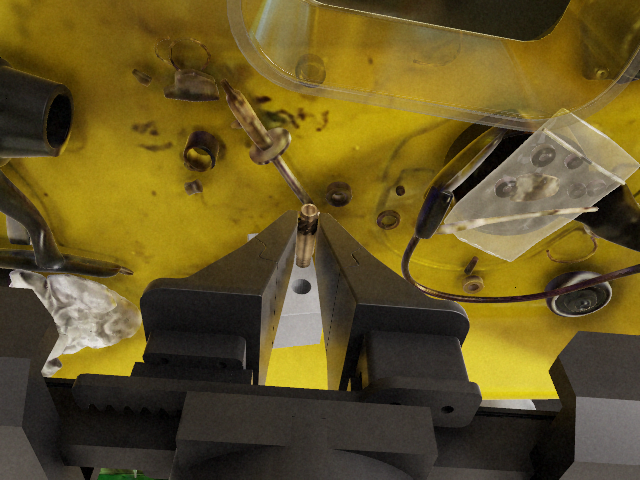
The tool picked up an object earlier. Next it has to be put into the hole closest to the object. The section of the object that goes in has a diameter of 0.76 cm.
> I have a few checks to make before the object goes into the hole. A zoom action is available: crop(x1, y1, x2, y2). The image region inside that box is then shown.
crop(240, 160, 380, 300)
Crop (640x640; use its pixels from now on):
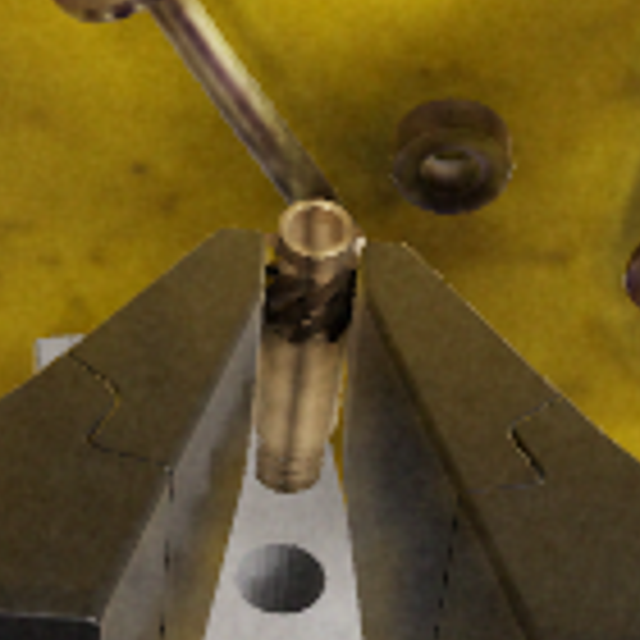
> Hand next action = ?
Swing the object's back end 8° to the far side, pivoting on its leading end. Shift the object 0.5 mm right and 3.2 mm to the near side. Then guide it straight in.
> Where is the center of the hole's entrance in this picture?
(280, 578)
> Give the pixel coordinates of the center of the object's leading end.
(287, 462)
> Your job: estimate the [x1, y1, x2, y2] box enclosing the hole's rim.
[234, 543, 326, 614]
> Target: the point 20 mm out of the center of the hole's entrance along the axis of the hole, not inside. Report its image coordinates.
(296, 431)
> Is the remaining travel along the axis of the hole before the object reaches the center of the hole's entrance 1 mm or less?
no
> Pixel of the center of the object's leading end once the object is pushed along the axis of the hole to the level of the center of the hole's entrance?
(277, 551)
